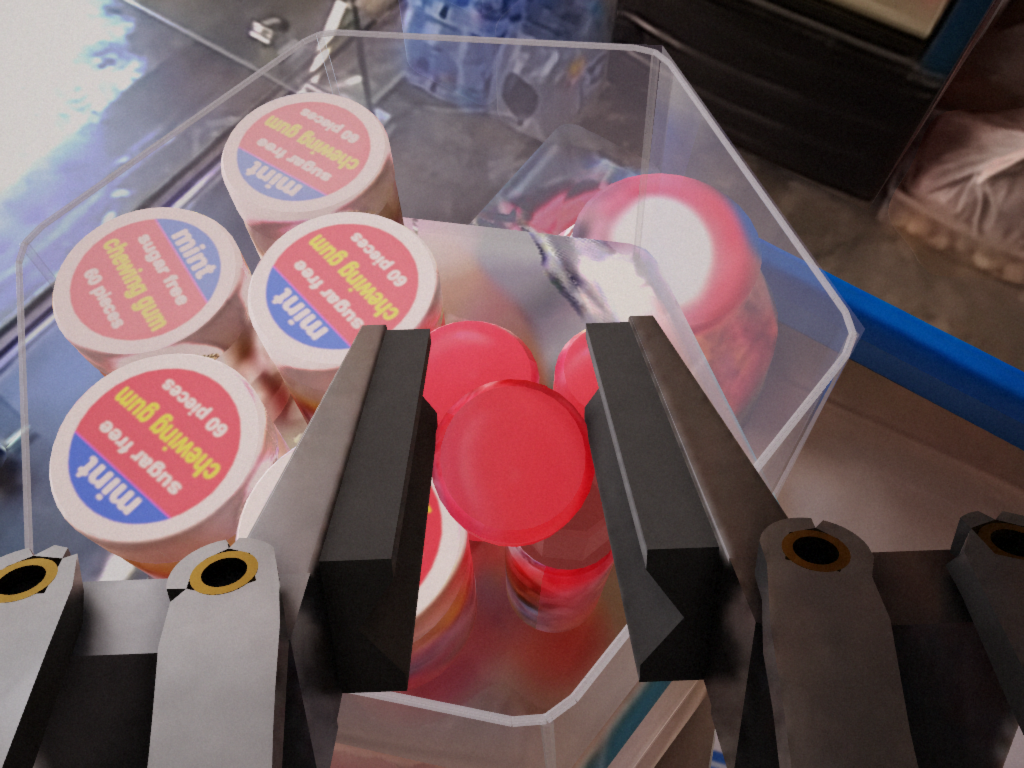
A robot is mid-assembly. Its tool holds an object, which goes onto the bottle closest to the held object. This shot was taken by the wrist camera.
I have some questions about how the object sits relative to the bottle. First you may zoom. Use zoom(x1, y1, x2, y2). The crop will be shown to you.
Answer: zoom(350, 260, 760, 670)
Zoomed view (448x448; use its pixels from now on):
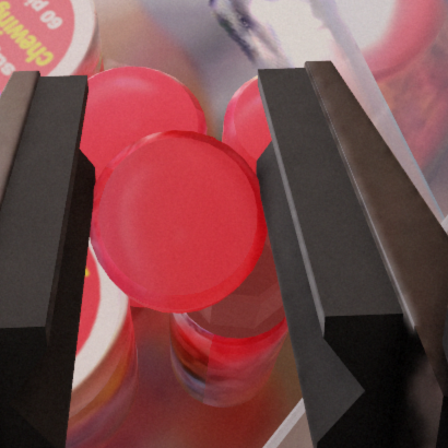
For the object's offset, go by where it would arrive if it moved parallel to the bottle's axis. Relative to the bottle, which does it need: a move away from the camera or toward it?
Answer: away
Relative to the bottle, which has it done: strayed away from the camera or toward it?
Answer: toward
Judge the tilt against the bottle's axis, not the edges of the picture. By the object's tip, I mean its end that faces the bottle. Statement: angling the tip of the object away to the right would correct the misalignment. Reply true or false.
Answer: true
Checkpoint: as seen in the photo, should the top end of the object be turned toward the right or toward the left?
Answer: left
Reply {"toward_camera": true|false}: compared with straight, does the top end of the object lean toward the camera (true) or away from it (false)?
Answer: {"toward_camera": true}
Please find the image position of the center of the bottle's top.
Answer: [241, 246]
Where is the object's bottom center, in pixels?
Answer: [177, 231]
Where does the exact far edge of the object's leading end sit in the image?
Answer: [185, 152]
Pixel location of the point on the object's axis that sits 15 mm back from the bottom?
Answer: [177, 218]
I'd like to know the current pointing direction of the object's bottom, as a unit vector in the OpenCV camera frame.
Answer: [0.00, 0.24, 0.97]
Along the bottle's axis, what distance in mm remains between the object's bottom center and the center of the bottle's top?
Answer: 14.8 mm
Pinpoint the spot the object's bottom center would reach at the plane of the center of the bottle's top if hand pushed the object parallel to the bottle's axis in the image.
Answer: [177, 259]
